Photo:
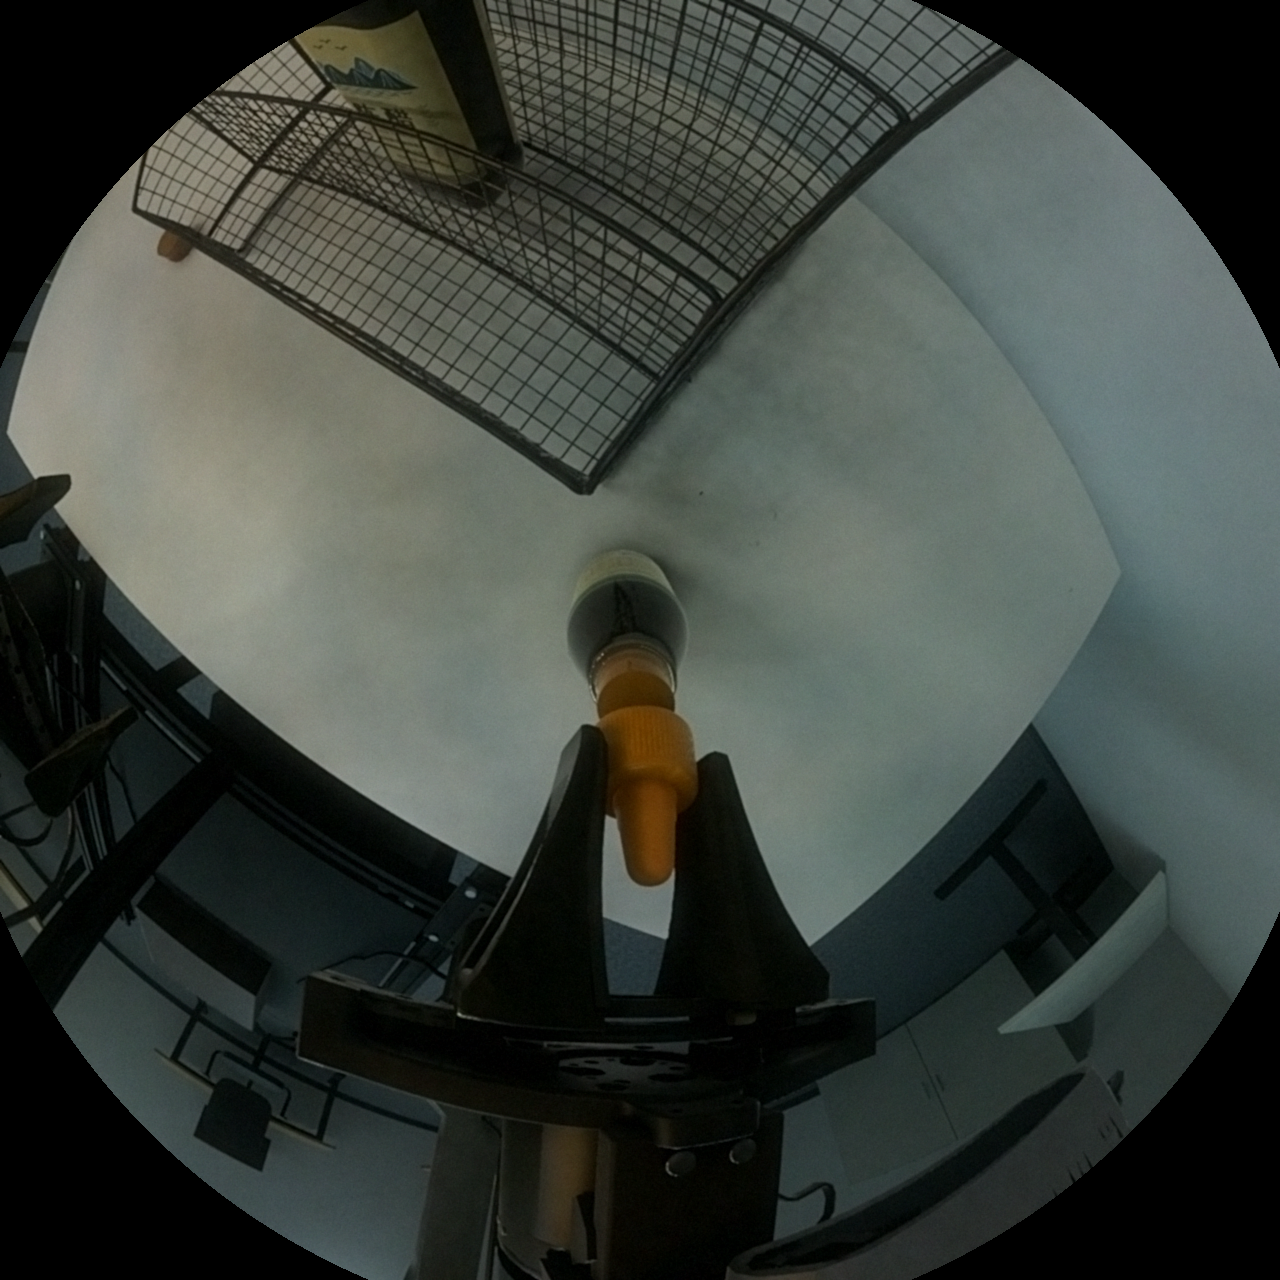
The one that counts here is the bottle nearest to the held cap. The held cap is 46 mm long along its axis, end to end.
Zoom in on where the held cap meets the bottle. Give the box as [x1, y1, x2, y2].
[480, 610, 850, 980]
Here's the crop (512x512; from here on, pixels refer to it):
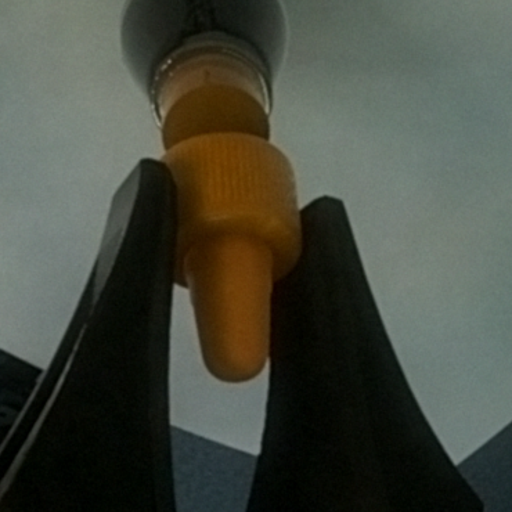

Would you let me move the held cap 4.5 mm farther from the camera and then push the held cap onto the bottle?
Not yet. That move goes the wrong way. Swing the held cap's rear end 2° right and 18° closer to the camera, pivoting on its leading end. Move the held cap 4.5 mm closer to the camera. Then push it straight on.

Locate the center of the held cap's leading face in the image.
(221, 182)

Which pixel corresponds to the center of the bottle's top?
(216, 134)

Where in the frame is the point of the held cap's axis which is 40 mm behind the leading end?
(234, 349)

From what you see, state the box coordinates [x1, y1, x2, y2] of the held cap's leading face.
[148, 130, 294, 225]

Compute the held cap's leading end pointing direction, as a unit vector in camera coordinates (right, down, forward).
[-0.06, -0.61, 0.79]

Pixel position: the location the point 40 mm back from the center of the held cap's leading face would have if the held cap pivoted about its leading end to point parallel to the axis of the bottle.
(237, 306)
